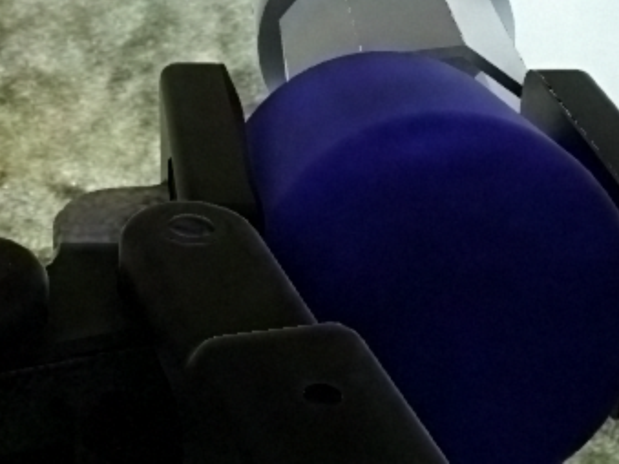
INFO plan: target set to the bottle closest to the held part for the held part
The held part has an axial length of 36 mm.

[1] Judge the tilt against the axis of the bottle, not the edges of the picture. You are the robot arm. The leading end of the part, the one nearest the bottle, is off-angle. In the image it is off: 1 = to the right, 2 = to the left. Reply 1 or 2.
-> 2

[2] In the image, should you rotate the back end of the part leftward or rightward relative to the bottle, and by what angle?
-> Leftward, 7°

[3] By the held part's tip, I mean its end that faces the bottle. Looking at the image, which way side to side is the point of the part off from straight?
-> Left

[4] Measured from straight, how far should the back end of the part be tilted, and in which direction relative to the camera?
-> 13°, away from the camera

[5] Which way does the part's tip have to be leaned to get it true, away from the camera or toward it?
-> Toward

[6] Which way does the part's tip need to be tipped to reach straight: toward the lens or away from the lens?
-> Toward the lens, by 13°.

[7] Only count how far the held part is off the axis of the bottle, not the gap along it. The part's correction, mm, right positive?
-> 6.4 mm
